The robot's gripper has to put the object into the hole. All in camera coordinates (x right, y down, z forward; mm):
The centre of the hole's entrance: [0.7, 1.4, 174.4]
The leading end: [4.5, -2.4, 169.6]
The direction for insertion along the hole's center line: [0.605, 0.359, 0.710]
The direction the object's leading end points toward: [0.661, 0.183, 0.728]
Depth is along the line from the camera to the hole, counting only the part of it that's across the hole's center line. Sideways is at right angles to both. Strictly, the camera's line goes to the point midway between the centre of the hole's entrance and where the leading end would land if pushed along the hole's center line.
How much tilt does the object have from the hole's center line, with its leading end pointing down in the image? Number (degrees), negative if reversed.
-10

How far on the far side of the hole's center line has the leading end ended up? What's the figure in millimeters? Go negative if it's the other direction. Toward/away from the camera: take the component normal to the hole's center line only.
-4.3

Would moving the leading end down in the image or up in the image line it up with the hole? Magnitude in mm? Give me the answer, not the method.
down, 5.2 mm
